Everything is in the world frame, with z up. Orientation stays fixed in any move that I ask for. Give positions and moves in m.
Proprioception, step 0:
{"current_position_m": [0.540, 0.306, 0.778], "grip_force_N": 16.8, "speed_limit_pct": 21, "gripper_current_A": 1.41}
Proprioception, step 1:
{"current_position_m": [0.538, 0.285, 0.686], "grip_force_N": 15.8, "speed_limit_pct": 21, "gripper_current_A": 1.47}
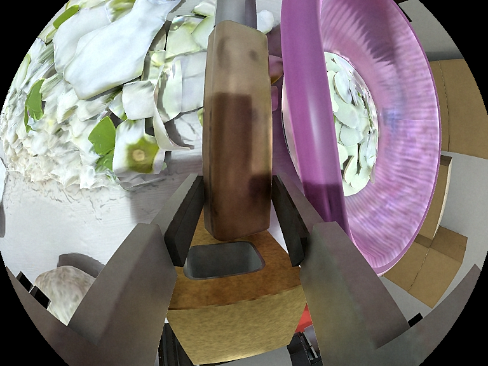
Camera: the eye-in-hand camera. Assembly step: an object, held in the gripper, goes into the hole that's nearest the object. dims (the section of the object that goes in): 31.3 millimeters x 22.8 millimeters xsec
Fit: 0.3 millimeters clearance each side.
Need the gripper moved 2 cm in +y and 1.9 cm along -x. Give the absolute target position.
[0.519, 0.305, 0.686]

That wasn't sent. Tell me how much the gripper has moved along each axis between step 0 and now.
[-0.002, -0.021, -0.092]

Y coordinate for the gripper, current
0.285
